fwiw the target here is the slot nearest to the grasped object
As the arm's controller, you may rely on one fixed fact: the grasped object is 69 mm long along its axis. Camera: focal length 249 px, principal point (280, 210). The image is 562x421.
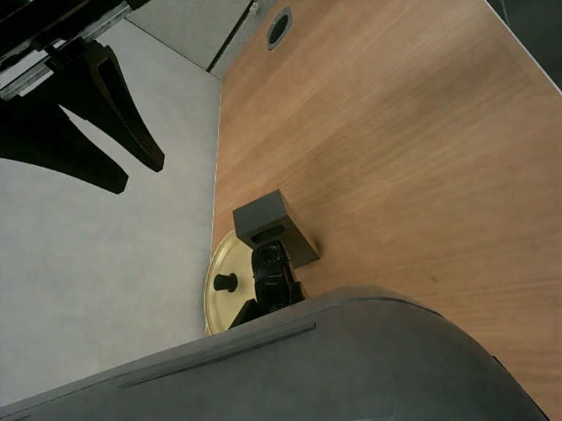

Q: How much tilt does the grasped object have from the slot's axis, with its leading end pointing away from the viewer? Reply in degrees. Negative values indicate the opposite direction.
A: -1
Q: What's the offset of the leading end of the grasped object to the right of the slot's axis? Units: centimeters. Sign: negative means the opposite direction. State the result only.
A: -0.34
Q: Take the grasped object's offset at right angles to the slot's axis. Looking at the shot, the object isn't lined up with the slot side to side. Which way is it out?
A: Left
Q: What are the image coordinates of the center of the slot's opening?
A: (268, 234)
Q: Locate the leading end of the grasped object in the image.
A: (266, 244)
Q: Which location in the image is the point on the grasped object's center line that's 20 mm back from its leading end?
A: (272, 268)
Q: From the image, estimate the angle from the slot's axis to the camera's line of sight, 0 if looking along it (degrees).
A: 58°
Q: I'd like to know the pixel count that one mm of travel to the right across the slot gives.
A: 1.3
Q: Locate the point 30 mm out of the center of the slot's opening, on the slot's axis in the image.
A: (276, 268)
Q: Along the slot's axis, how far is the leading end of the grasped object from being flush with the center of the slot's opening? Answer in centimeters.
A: 0.89 cm
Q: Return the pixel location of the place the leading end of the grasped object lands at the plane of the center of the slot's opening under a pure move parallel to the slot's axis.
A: (263, 235)
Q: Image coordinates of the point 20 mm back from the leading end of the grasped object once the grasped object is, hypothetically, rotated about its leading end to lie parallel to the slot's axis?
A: (271, 268)
